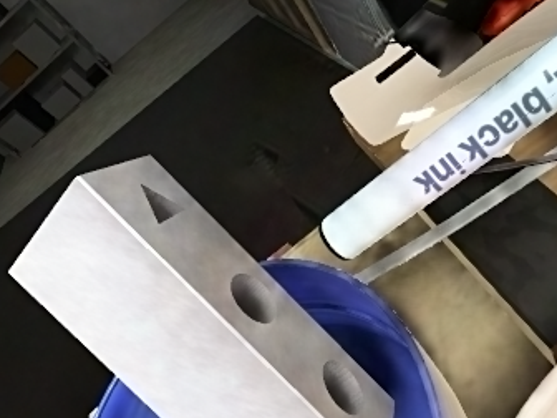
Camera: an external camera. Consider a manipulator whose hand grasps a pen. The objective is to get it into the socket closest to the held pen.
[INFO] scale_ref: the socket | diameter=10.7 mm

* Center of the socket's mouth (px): (254, 298)
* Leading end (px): (333, 242)
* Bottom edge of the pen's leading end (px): (348, 261)
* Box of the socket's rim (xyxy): [230, 273, 277, 323]
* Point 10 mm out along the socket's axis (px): (291, 264)
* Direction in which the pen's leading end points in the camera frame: [-0.71, 0.57, 0.41]
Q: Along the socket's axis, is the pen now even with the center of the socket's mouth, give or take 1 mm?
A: No
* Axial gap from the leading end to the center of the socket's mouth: 16.6 mm
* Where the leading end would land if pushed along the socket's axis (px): (271, 296)
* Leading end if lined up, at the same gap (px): (318, 241)
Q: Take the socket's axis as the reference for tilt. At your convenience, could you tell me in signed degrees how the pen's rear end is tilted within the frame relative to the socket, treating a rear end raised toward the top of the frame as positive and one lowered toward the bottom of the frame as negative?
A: -4°
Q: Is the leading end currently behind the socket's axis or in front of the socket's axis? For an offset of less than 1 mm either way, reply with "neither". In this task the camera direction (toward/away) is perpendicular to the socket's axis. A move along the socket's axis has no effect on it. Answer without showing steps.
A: Behind
